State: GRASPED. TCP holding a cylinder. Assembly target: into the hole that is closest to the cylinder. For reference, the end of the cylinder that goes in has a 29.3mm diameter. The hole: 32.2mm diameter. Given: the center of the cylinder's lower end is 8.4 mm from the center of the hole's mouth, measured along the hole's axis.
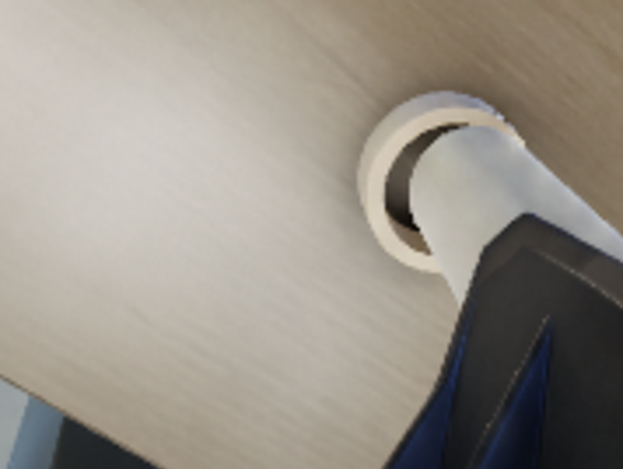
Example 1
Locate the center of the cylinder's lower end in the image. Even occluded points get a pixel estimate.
(471, 187)
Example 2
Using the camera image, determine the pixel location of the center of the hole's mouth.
(452, 190)
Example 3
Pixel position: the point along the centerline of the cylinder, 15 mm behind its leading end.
(487, 209)
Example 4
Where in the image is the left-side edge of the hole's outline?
(383, 198)
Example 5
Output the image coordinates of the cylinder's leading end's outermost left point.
(408, 195)
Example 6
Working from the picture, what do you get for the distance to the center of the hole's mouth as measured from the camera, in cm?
23.8 cm
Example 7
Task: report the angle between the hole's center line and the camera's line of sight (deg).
24.2
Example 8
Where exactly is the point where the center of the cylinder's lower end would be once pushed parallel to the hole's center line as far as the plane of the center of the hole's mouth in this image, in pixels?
(463, 175)
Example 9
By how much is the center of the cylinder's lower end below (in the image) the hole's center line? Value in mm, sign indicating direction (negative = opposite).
-3.3
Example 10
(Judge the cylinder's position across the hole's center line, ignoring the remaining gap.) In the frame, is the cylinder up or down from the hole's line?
It's up from the line in the frame.
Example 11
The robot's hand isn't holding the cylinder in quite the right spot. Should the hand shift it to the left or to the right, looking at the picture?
It should shift it to the left.
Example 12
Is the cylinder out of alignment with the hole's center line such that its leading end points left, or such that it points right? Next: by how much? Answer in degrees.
0.8° right
